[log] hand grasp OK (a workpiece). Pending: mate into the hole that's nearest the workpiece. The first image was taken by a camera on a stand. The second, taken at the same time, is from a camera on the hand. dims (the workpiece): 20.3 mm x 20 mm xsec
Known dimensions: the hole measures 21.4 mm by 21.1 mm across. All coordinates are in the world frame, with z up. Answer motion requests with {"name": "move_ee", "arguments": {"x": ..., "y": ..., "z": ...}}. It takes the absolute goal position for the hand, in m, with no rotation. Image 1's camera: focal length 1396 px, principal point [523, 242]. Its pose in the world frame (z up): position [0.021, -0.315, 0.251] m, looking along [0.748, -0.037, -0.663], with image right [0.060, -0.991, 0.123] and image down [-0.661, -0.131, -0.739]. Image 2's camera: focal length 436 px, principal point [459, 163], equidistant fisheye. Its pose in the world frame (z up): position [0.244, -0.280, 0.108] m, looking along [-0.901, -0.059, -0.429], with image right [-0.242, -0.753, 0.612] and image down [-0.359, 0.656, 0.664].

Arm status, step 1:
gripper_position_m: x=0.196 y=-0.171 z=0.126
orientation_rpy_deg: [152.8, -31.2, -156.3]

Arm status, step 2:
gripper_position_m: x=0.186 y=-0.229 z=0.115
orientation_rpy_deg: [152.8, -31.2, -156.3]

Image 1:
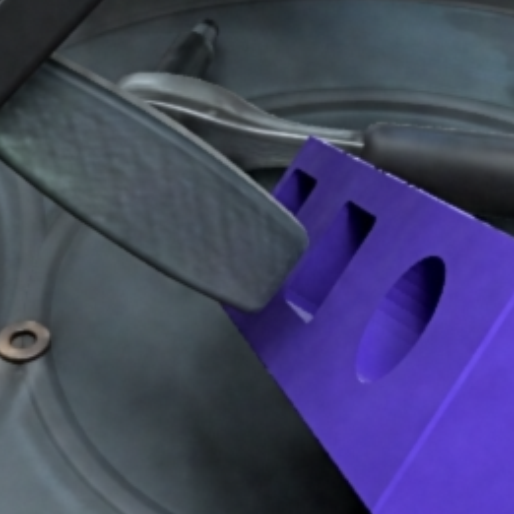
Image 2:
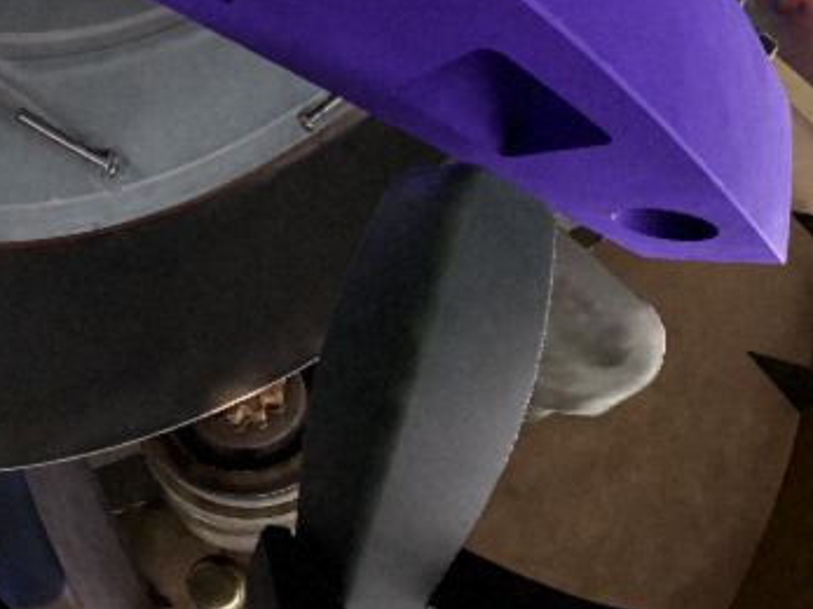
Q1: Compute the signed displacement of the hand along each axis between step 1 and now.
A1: x=-0.010 y=-0.058 z=-0.011
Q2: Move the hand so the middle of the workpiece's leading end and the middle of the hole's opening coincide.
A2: {"name": "move_ee", "arguments": {"x": 0.193, "y": -0.236, "z": 0.113}}
